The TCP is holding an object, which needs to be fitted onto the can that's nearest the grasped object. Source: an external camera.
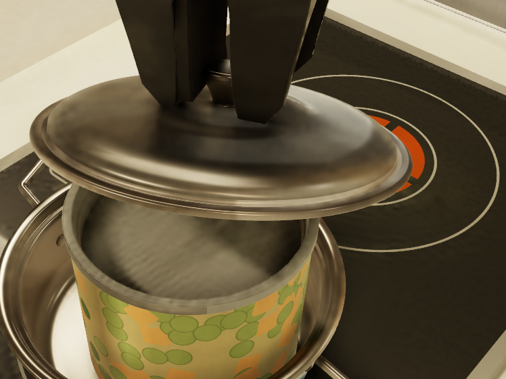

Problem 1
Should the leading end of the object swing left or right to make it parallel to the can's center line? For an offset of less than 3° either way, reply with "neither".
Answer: right
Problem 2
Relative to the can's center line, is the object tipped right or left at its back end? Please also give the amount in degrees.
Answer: right, 4.1°
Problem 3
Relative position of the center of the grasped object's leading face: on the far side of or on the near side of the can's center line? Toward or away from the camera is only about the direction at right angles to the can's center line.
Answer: far side
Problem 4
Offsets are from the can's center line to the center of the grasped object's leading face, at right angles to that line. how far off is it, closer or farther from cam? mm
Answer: farther, 2.5 mm
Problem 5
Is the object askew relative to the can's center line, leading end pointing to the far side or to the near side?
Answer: near side
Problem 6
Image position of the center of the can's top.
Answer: (191, 207)
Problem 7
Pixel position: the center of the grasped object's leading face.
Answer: (222, 139)
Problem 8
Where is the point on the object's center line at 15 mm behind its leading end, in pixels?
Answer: (228, 78)
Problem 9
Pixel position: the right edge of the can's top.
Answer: (320, 207)
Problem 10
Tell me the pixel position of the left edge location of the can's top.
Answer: (61, 206)
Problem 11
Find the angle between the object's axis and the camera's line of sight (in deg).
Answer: 70.7°
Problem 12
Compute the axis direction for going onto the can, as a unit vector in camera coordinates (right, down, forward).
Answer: [-0.02, 0.67, 0.74]
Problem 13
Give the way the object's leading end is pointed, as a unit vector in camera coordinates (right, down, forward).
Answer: [-0.08, 0.88, 0.47]
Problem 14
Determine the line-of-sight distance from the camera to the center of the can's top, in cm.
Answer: 19.6 cm
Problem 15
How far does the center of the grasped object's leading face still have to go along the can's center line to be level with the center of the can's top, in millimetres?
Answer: 20.3 mm
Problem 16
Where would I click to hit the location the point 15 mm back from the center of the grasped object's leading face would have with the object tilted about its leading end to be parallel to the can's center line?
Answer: (223, 87)
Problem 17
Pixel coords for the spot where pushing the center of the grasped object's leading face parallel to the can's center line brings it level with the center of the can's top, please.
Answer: (221, 200)
